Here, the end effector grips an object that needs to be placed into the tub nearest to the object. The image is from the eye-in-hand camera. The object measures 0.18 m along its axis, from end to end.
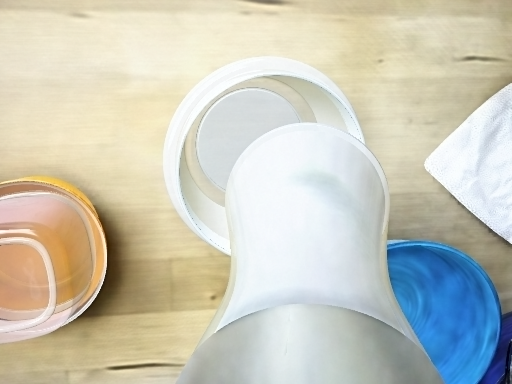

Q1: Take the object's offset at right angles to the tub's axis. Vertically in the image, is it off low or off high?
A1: Low
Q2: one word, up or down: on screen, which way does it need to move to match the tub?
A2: up
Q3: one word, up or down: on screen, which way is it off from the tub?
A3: down
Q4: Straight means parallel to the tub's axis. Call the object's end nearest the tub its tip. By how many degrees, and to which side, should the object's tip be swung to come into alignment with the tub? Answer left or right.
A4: 14 degrees, left
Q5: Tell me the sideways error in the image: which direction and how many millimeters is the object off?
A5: Right, 5.5 mm
